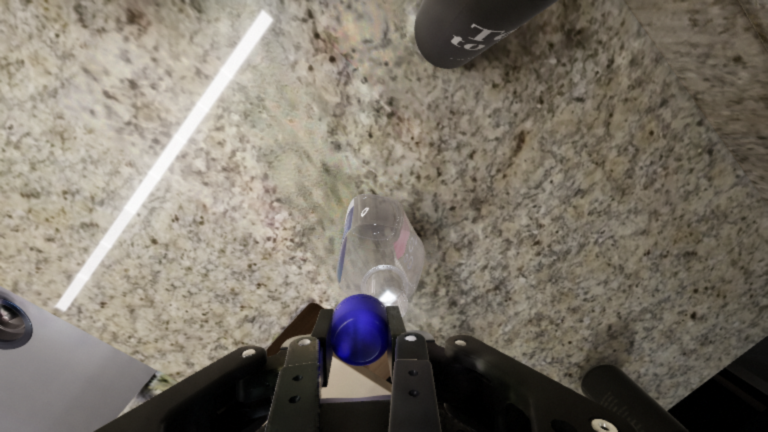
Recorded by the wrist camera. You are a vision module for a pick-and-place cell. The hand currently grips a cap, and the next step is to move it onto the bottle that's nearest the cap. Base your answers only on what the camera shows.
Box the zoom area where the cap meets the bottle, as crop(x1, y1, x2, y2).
crop(280, 250, 430, 400)
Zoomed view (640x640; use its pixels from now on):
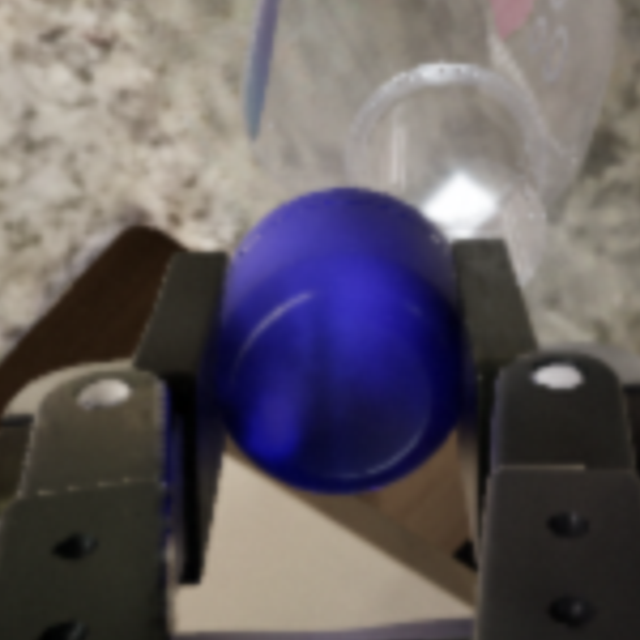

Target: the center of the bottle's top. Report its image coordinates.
(458, 236)

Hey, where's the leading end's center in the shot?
(343, 298)

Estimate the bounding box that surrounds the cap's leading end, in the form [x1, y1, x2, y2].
[223, 186, 463, 406]

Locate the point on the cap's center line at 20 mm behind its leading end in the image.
(342, 393)

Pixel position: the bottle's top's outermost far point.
(461, 314)

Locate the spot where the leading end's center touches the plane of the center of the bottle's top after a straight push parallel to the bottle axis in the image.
(344, 236)
